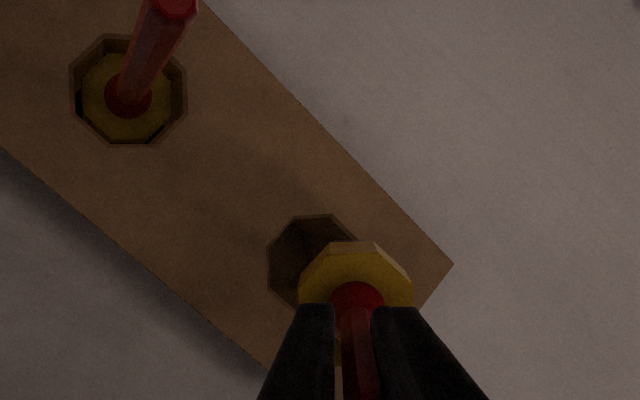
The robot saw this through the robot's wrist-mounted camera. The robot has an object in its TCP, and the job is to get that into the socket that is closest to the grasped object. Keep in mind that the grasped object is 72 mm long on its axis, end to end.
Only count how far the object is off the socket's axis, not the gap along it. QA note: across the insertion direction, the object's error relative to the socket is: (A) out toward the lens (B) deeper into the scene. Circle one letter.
B
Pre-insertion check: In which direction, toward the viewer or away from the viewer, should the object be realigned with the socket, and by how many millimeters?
Toward the viewer, 1.6 mm
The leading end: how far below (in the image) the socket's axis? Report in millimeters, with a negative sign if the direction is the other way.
-0.6
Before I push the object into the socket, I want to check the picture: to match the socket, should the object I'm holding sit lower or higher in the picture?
lower
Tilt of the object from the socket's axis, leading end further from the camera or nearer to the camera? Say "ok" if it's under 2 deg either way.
Further
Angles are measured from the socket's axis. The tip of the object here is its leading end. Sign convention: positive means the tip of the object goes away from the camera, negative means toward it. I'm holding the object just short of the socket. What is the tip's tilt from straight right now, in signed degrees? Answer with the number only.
20.1
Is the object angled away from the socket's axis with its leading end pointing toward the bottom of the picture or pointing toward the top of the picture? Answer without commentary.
Up
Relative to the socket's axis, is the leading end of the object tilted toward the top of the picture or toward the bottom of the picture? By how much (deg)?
Up, 11.6 deg
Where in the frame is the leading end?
(350, 273)
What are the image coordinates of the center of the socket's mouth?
(314, 264)
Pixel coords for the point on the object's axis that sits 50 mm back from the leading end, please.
(361, 348)
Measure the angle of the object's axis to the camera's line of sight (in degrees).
12.8 deg
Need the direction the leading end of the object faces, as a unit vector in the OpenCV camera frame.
[0.02, -0.10, 1.00]
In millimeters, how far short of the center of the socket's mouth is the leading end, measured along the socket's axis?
18.6 mm
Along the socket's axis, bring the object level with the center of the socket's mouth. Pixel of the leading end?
(320, 264)
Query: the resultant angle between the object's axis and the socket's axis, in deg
23.1 deg
